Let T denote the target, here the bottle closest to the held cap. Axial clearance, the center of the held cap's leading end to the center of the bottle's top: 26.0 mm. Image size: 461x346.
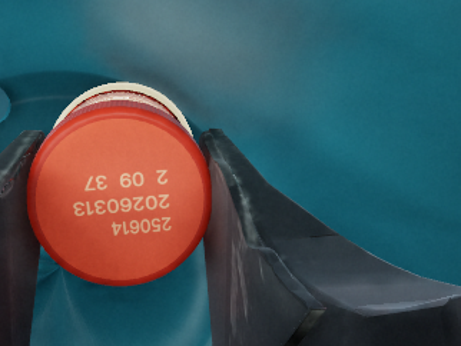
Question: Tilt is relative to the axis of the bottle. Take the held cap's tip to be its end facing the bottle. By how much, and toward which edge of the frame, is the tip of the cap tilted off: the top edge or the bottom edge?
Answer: 12° toward the top edge

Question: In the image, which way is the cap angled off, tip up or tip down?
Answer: Tip up

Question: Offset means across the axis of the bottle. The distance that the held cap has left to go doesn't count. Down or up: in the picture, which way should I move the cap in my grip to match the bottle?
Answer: up

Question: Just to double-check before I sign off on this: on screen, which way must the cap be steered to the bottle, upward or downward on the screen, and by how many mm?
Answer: Upward, 6 mm

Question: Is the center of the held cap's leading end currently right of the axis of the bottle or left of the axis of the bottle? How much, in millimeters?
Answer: 0 mm
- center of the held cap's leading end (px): [119, 187]
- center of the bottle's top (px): [120, 160]
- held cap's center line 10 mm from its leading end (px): [119, 200]
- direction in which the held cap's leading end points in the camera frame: [-0.02, -0.17, 0.99]
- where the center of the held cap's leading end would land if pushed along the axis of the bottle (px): [120, 183]
